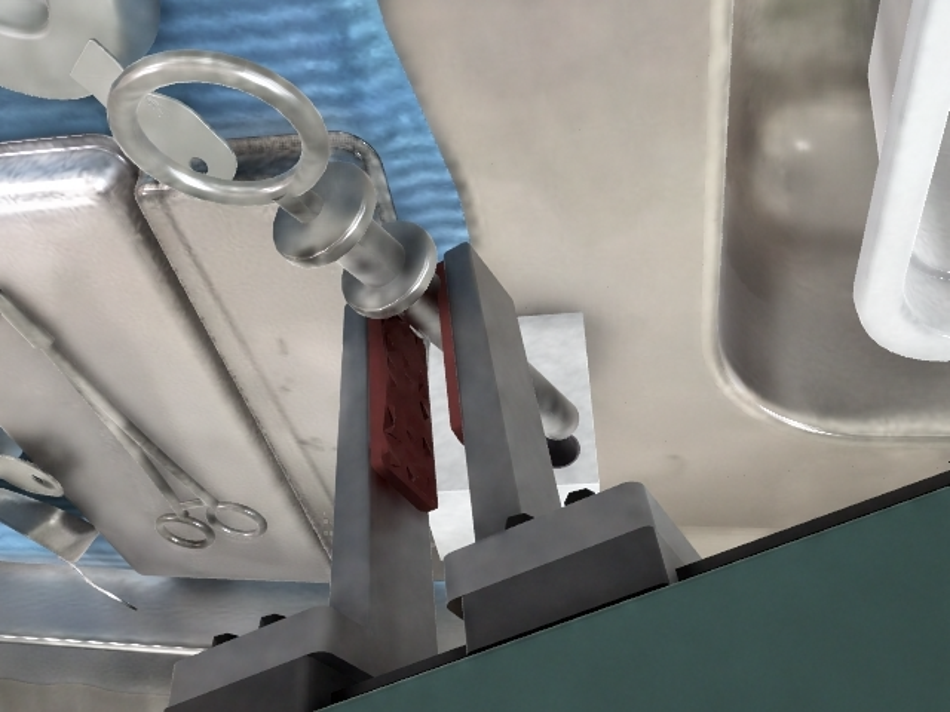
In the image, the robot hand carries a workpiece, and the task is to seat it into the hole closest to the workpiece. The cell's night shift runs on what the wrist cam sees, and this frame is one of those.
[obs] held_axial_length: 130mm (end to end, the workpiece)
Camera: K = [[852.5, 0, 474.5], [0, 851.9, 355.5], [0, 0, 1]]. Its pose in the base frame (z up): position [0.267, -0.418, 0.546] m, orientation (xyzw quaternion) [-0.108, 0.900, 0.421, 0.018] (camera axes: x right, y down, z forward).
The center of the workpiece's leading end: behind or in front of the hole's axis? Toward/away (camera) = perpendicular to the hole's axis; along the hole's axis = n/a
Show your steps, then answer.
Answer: Leading end at [562, 422], hole at [555, 449]
Gap along the axis ≈ 18.6 mm
Pushed straight in, it lands at [565, 465]
Its miss has a component of 17.4 px toward the viewer
Scale that way ≈ 3.21 px/mm
Offset = 17.4 / 3.21 = 5.4 mm
Final answer: in front
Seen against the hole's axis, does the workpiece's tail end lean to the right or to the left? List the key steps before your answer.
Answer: Leading end at [562, 422]
50 mm back along its center line: [460, 335]
If it were straight, that would be at [551, 270]
The difference has a component of 95.2 px to the left
At about 5.11 px/mm, that's 95.2 / 5.11 = 18.6 mm
Its tail end leans asin(18.6 / 50) = 22° that way, so its leading end points to the right
Final answer: left
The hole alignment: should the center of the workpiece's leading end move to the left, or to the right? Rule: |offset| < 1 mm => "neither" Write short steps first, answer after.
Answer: Leading end at [562, 422], hole at [555, 449]
Gap along the axis ≈ 18.6 mm
Pushed straight in, it lands at [565, 465]
Its miss has a component of 8.3 px to the right
Scale that way ≈ 3.88 px/mm
Offset = 8.3 / 3.88 = 2.1 mm
Final answer: left
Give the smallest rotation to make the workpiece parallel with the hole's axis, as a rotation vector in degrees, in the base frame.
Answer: [15, 5, -20]
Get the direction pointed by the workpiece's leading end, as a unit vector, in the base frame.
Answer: [-0.60, 0.76, -0.26]
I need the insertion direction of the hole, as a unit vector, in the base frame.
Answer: [-0.30, 0.95, 0.00]
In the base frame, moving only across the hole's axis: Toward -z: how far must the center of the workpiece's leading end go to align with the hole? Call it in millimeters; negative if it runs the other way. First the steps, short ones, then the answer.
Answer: Move to the right ≈ -2.1 mm, along [-0.95, -0.30, -0.12]
Move away from the viewer ≈ 5.4 mm, along [0.12, 0.04, -0.99]
z: -2.1 × -0.12 + 5.4 × -0.99 = -5.1 mm
Final answer: 5.1
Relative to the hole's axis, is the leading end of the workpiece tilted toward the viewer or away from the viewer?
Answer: away
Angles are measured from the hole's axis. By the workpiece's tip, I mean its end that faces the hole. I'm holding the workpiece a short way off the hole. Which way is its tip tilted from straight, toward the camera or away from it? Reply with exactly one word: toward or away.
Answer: away
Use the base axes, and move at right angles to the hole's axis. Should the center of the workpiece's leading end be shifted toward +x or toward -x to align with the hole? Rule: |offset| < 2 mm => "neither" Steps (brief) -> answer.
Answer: Move to the right ≈ -2.1 mm, along [-0.95, -0.30, -0.12]
Move away from the viewer ≈ 5.4 mm, along [0.12, 0.04, -0.99]
x: -2.1 × -0.95 + 5.4 × 0.12 = 2.6 mm
Final answer: +x
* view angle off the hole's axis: 35°
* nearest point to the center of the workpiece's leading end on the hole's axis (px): [552, 405]
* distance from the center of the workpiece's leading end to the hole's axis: 5.8 mm
